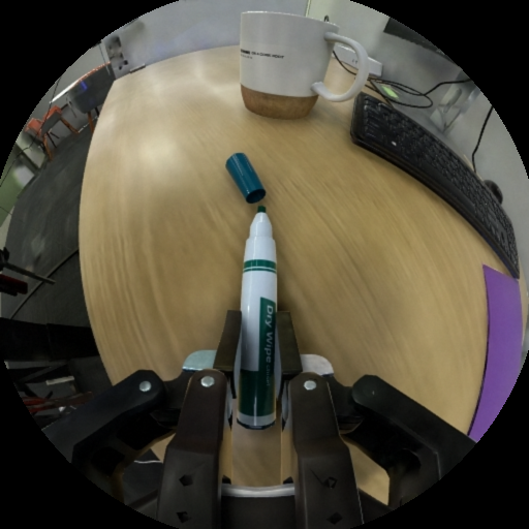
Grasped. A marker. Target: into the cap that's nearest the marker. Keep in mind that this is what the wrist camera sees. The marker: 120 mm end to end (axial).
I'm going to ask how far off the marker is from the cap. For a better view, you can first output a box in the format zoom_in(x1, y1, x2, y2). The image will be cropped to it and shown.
zoom_in(210, 160, 320, 270)
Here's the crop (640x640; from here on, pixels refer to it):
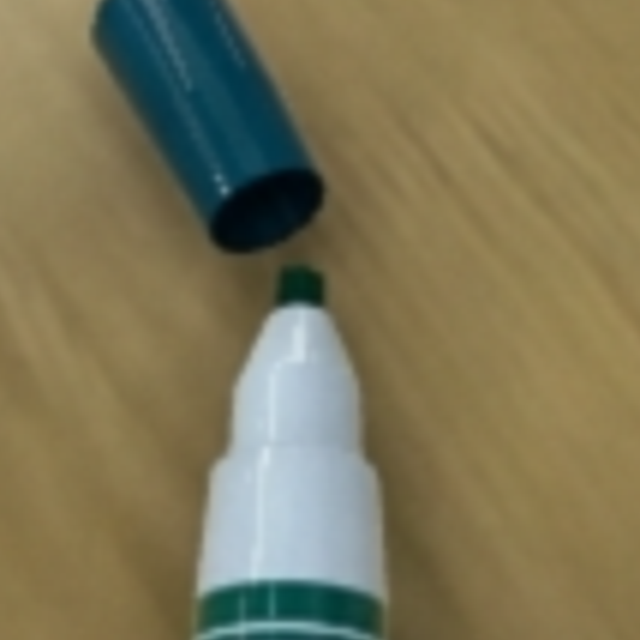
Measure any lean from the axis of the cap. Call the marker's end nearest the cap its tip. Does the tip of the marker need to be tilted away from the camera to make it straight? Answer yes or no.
no
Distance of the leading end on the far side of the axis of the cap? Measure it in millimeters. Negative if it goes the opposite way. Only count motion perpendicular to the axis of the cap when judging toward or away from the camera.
-0.6
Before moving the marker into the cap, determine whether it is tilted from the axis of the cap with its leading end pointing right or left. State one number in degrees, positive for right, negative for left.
25
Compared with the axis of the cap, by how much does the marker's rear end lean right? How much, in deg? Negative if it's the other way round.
-25
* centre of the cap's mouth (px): (268, 211)
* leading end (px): (297, 264)
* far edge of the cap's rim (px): (283, 240)
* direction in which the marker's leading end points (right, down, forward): [0.02, -0.95, 0.30]
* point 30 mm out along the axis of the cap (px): (392, 443)
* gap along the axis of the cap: 7.9 mm
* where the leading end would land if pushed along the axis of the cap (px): (266, 209)
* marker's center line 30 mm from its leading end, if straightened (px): (428, 512)
